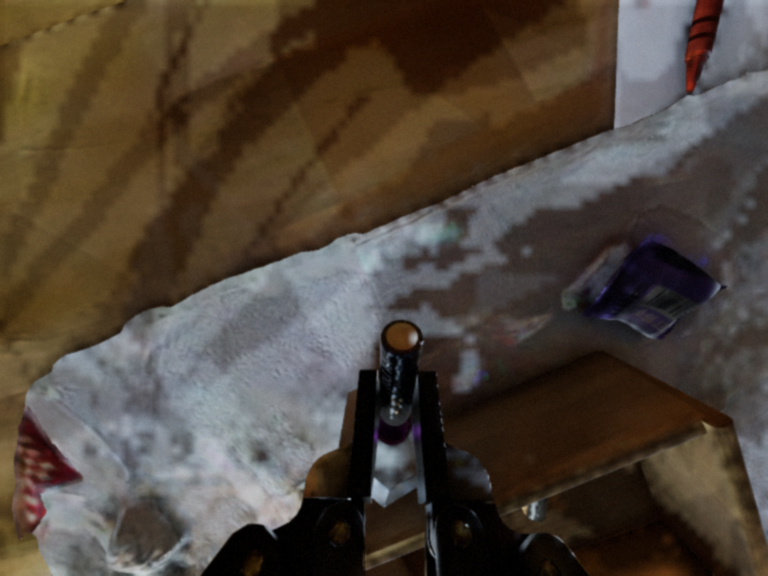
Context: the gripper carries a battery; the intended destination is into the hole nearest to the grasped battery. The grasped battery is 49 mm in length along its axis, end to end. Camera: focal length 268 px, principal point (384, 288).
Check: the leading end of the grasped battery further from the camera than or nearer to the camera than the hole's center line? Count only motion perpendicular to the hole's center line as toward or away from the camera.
nearer
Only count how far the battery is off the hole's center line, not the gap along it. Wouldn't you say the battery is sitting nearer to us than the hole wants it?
Yes
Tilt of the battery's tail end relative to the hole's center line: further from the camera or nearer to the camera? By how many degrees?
1 degree nearer
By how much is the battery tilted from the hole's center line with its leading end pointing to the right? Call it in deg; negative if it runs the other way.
1
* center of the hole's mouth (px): (391, 422)
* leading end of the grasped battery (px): (394, 410)
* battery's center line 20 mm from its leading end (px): (398, 386)
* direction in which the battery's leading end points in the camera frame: [-0.05, 0.75, 0.66]
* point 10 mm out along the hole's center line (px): (393, 413)
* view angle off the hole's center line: 23 degrees
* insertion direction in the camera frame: [-0.07, 0.76, 0.65]
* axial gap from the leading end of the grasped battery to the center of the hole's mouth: 16.5 mm
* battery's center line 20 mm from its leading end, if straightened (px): (399, 385)
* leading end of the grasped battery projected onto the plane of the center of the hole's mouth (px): (391, 426)
